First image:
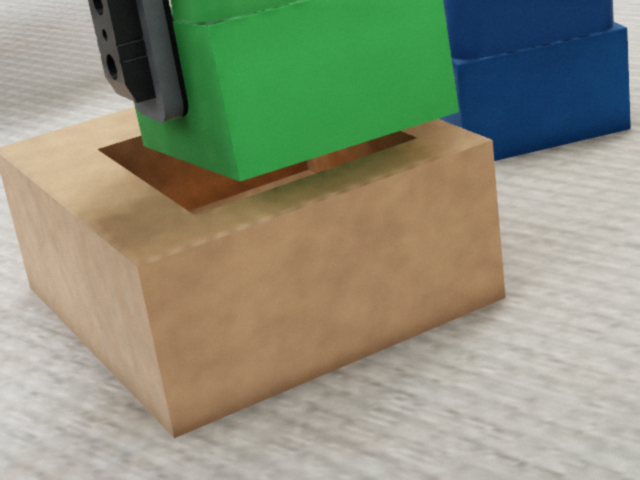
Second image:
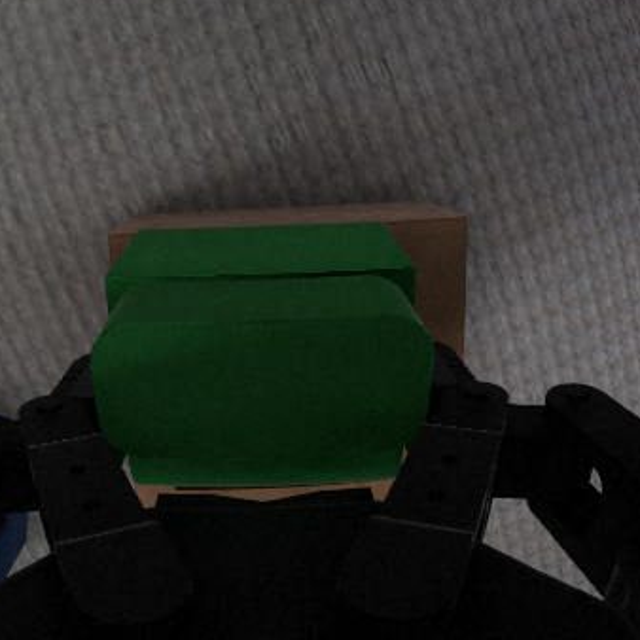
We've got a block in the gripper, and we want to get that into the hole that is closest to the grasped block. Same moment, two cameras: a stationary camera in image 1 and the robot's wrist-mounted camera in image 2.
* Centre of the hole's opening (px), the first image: (251, 143)
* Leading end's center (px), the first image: (295, 129)
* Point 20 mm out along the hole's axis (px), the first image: (239, 75)
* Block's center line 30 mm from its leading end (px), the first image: (273, 17)
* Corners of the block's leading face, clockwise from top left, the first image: (143, 146), (338, 88), (460, 111), (239, 181)
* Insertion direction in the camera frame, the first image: [0.13, 0.90, 0.42]
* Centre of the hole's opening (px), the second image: (279, 392)
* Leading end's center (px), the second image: (263, 338)
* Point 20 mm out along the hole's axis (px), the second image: (283, 422)
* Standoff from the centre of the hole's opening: 7.9 mm
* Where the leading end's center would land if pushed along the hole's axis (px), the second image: (262, 329)
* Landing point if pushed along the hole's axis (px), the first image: (299, 157)

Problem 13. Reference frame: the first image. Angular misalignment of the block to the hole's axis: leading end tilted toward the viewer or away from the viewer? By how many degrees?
Toward, 7 degrees

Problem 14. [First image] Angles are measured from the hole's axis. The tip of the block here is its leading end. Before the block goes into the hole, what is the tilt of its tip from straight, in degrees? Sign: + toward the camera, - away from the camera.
+7°

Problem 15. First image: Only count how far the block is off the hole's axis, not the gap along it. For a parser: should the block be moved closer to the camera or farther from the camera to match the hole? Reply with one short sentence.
It should be moved farther from the camera.

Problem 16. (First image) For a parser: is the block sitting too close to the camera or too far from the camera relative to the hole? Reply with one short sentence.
It is too close to the camera.

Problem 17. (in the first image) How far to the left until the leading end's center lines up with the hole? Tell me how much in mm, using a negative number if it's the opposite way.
+12.3

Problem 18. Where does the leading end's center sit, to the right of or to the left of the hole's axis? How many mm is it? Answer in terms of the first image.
Right, 12.3 mm

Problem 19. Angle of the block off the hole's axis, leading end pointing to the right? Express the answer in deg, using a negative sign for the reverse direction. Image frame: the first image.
+2

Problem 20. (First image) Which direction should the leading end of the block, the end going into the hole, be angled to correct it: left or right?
left

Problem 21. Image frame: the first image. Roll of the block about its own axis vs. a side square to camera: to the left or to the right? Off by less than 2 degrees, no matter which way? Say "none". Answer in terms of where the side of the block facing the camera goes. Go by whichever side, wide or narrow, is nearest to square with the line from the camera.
Right

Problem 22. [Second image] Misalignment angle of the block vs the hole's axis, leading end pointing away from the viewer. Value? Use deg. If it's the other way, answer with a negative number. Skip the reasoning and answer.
-7

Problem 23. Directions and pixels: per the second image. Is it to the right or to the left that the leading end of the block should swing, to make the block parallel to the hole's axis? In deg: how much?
Left, 1 degree

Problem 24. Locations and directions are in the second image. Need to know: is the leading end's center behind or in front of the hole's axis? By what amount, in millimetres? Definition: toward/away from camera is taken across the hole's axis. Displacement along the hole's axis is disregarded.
In front, 20.0 mm
